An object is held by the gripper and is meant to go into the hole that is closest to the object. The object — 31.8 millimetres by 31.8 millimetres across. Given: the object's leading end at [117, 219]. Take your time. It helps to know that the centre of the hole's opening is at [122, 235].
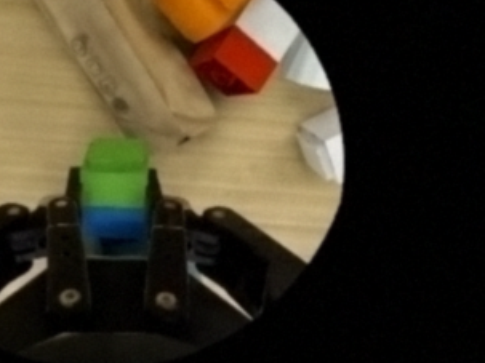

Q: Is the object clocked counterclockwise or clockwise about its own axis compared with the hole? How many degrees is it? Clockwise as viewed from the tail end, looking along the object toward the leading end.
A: Clockwise, 6.6°

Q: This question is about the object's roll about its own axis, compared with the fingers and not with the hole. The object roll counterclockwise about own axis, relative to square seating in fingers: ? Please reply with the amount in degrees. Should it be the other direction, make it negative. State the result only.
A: -5.7

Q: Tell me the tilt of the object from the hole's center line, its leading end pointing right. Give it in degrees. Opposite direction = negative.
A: -11.5

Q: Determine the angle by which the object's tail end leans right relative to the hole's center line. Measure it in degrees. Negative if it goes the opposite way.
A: 11.5

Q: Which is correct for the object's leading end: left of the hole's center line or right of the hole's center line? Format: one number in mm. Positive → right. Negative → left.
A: -0.5

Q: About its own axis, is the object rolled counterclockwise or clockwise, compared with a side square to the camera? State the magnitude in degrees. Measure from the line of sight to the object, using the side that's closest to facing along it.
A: Clockwise, 5.3°

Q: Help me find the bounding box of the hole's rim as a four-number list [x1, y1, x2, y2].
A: [93, 214, 153, 259]

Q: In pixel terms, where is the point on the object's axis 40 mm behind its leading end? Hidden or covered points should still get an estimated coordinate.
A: [116, 154]

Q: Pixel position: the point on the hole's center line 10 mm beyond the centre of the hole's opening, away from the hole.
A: [118, 221]

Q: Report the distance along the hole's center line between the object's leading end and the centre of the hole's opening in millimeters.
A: 11.6 mm

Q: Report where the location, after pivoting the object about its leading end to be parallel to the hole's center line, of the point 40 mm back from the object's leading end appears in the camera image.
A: [99, 154]

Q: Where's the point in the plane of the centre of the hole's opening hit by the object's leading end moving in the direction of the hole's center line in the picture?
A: [121, 236]
